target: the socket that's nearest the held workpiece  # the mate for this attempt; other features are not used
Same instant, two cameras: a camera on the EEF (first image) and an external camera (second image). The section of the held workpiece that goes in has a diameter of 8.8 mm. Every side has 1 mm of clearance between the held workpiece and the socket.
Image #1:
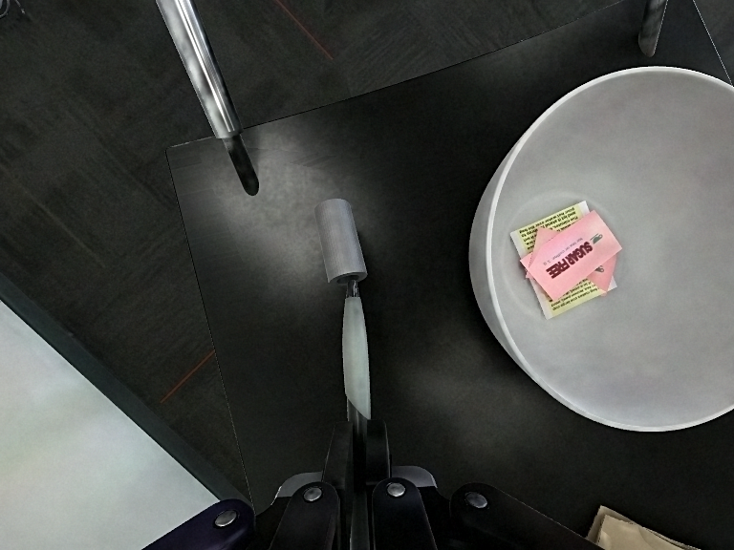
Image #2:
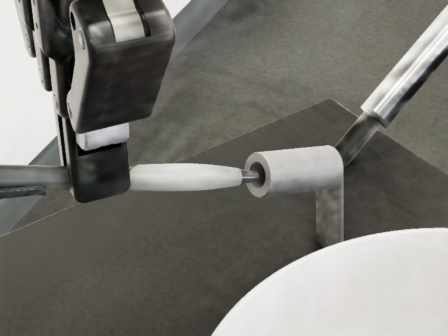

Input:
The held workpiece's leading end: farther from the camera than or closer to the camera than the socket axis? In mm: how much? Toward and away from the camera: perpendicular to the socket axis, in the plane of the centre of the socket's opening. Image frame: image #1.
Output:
closer, 0.2 mm

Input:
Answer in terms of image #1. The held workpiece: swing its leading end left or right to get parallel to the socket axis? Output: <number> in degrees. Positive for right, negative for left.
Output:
-10.1

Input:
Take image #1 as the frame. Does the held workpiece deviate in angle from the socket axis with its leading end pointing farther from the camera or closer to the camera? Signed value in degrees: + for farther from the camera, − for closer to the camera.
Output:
-0.4

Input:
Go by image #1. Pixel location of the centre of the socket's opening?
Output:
(348, 279)

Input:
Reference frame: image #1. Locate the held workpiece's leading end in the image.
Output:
(352, 280)

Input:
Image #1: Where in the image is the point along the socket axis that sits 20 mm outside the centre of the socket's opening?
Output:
(357, 321)

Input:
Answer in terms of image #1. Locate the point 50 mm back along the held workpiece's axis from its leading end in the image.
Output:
(357, 398)

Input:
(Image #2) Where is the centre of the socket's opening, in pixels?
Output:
(257, 175)

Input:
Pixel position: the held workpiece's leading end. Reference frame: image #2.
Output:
(257, 176)

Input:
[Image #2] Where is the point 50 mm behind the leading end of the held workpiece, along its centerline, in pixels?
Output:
(141, 177)

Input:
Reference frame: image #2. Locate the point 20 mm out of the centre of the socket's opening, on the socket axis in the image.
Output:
(216, 179)

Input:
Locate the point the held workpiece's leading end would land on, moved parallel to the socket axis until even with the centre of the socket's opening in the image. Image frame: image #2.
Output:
(259, 176)

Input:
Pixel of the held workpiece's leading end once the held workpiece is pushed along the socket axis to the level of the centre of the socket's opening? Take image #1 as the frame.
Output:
(351, 278)

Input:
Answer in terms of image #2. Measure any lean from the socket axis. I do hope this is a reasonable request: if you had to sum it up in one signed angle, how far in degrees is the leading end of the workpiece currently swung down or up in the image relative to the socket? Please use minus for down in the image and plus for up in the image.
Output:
-5.2°

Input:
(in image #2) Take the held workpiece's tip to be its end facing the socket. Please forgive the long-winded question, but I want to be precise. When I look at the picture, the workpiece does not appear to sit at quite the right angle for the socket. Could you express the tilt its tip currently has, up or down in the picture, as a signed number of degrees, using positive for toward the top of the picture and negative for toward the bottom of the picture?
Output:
-5.2°
